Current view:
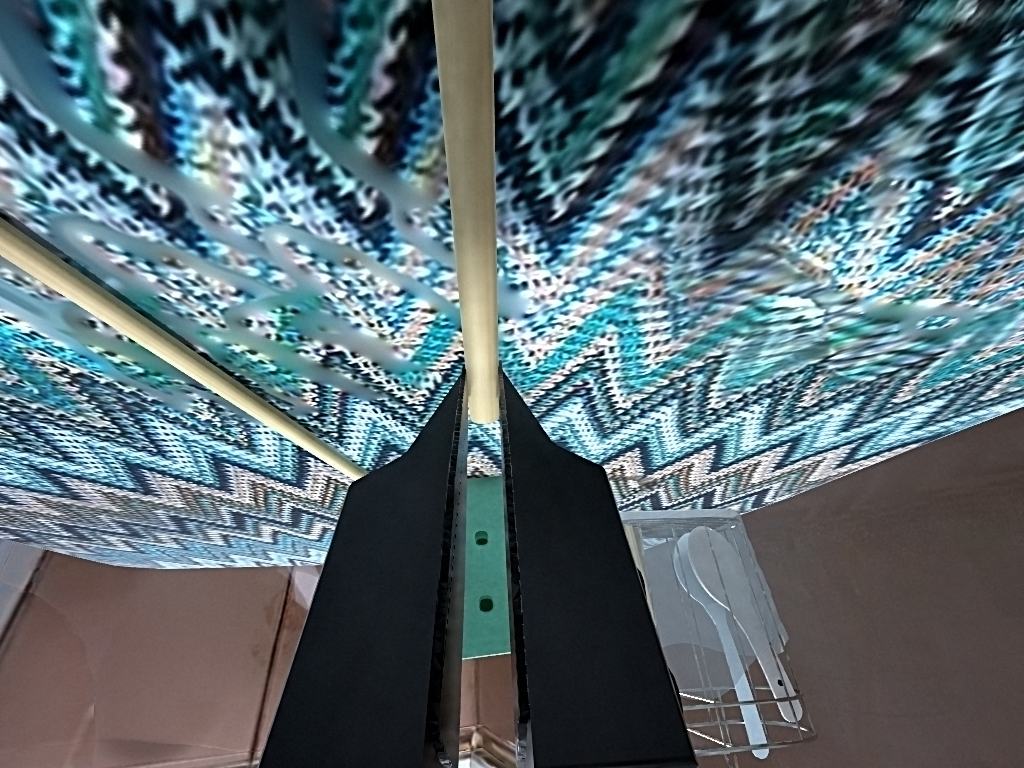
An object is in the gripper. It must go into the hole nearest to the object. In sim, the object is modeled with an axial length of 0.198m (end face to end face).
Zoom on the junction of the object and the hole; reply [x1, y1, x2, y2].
[240, 200, 650, 610]
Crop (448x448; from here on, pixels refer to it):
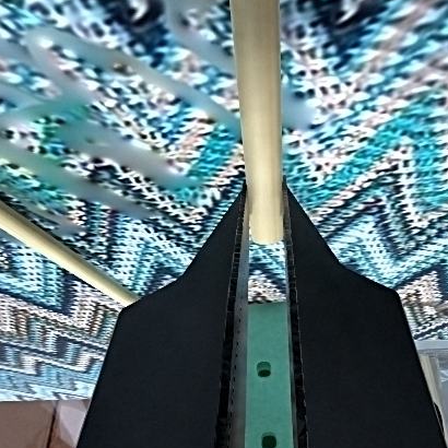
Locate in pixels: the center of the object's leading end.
[267, 236]
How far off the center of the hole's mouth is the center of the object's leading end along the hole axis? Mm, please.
Unclear from nearly end-on: about 143 to 167 mm. A look from the side would settle it.
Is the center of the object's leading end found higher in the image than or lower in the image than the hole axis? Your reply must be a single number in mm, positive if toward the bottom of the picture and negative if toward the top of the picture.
6
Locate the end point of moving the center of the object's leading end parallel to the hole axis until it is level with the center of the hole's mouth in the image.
[271, 382]
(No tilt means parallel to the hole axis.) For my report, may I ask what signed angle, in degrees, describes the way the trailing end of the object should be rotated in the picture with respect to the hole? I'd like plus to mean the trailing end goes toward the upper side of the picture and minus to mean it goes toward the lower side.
-16°
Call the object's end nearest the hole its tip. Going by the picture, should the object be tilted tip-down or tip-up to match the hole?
tip-up
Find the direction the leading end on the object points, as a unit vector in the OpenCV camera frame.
[-0.01, 0.74, 0.67]
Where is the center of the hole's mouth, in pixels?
[263, 369]
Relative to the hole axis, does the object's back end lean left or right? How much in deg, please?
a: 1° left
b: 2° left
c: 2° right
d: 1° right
b
